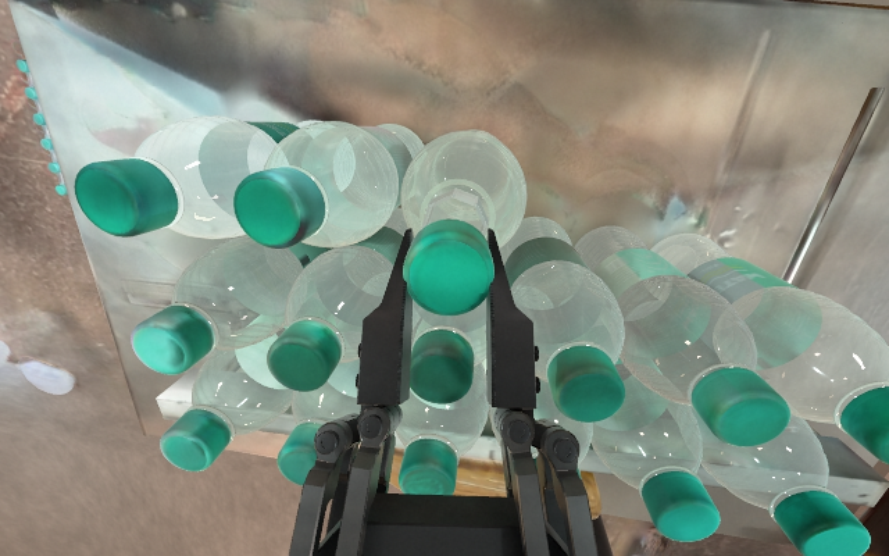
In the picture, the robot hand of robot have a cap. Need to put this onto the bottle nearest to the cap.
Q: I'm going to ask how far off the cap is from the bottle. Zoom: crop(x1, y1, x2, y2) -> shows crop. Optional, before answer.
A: crop(370, 160, 550, 340)
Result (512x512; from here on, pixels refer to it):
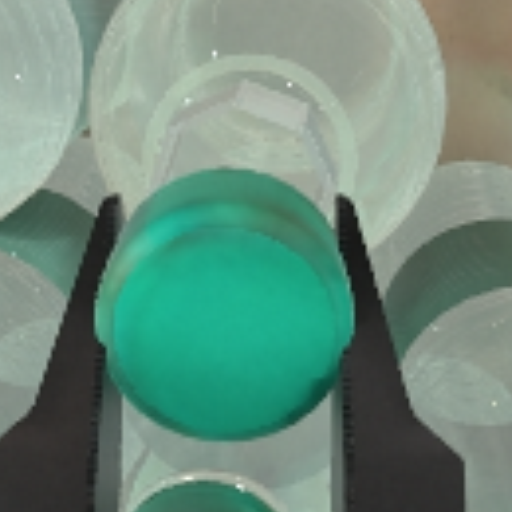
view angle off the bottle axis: 15°
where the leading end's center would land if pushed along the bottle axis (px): (232, 264)
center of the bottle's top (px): (239, 193)
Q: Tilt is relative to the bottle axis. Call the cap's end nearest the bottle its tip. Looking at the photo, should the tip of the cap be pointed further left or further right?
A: It should be pointed further right.
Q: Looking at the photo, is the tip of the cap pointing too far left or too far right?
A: It's pointing too far left.
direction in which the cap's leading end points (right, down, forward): [0.04, -0.39, 0.92]
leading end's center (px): (227, 282)
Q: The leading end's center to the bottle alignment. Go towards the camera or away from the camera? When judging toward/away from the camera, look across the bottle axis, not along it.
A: towards
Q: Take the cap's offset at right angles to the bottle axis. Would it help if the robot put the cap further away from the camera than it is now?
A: No
